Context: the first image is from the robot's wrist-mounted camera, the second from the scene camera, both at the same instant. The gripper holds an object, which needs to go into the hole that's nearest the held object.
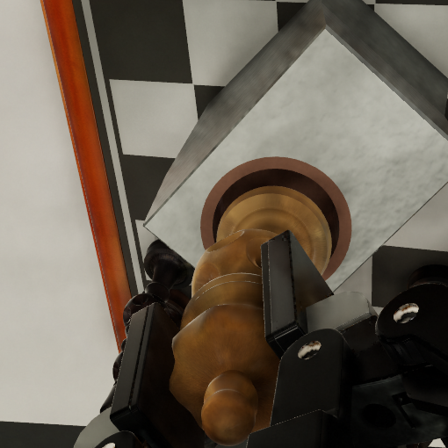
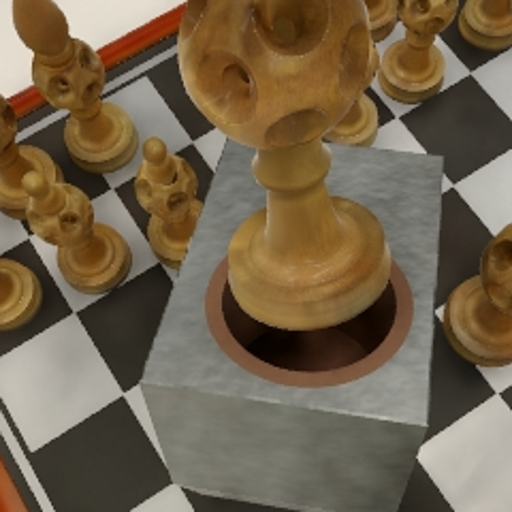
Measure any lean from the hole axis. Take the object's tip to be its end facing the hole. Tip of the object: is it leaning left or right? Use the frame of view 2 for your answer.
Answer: Right.

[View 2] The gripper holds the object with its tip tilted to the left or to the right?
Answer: The tip is tilted to the right.

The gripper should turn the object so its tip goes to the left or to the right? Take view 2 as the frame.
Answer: So the tip goes to the left.

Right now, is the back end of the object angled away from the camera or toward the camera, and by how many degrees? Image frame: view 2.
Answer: Away from the camera, 4 degrees

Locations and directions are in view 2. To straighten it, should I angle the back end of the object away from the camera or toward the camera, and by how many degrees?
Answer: Toward the camera, 4 degrees
